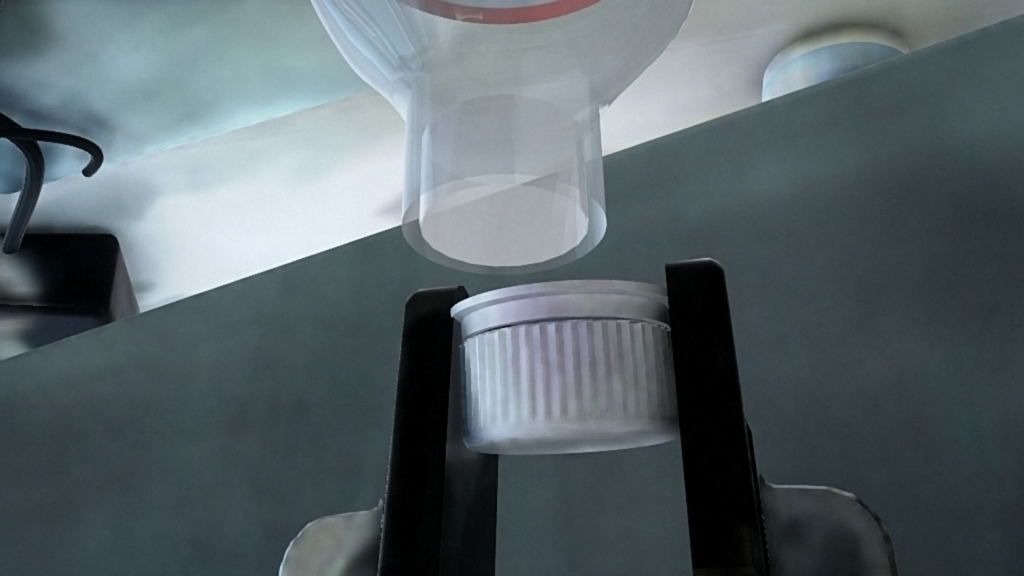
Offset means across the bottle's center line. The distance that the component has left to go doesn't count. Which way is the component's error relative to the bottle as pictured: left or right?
Right
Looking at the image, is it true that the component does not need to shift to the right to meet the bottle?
Yes
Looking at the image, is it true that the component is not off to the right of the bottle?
No
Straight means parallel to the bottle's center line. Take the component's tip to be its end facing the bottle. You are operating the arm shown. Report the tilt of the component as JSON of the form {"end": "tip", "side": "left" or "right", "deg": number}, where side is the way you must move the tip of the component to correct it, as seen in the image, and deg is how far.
{"end": "tip", "side": "right", "deg": 2}
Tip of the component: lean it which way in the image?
Right
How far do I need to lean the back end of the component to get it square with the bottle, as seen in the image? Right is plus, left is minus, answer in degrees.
-2°
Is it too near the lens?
Yes
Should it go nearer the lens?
No
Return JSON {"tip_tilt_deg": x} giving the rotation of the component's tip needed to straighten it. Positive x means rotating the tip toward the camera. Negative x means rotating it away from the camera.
{"tip_tilt_deg": -12}
